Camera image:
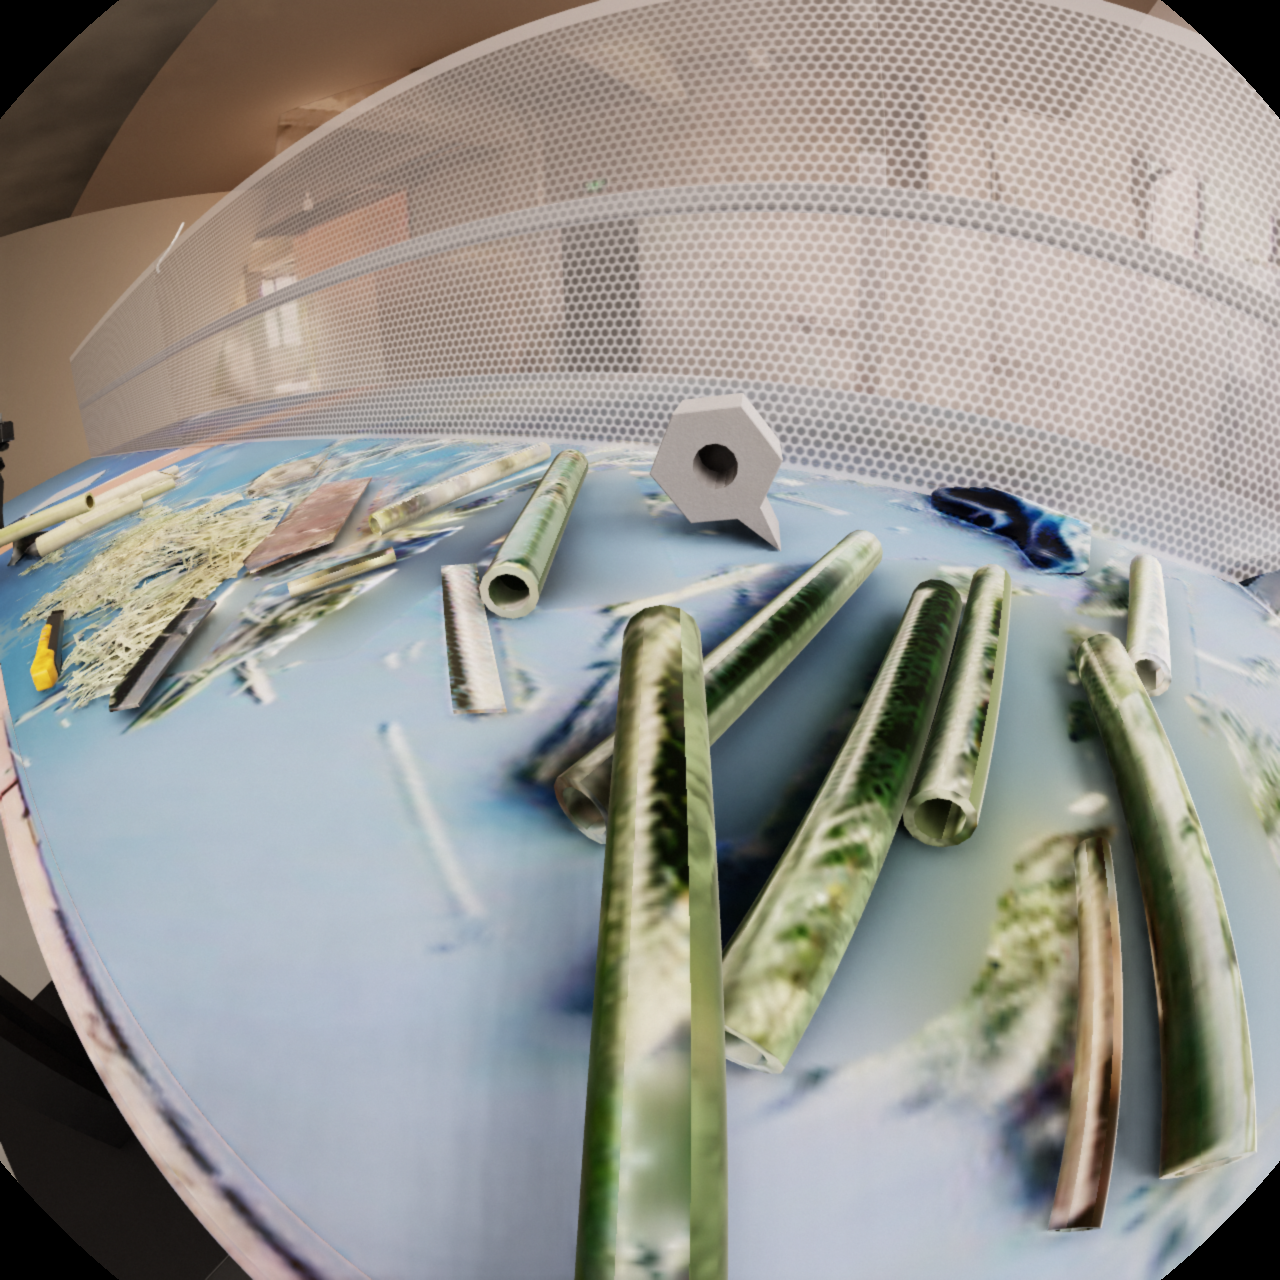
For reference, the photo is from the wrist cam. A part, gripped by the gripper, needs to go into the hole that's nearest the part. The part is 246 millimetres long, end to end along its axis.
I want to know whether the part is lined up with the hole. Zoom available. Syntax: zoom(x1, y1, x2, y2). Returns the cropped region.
zoom(380, 370, 1010, 1000)
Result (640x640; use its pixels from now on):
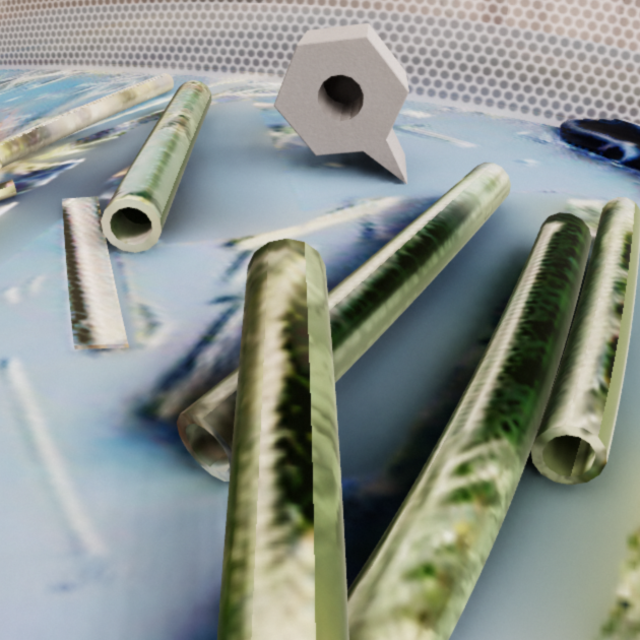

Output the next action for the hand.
Swing the part's tail end 10 deg to the left and 3 deg toward the viewer, pivoting on its leading end. Shift the part 3.4 mm to the right and 5.9 mm toward the viewer. Then guide it straight in.
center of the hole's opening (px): [340, 98]
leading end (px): [286, 272]
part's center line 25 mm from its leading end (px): [286, 327]
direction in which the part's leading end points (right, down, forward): [0.03, -0.62, 0.79]
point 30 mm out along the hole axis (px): [337, 113]
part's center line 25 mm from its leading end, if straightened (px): [272, 321]
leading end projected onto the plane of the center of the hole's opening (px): [332, 106]
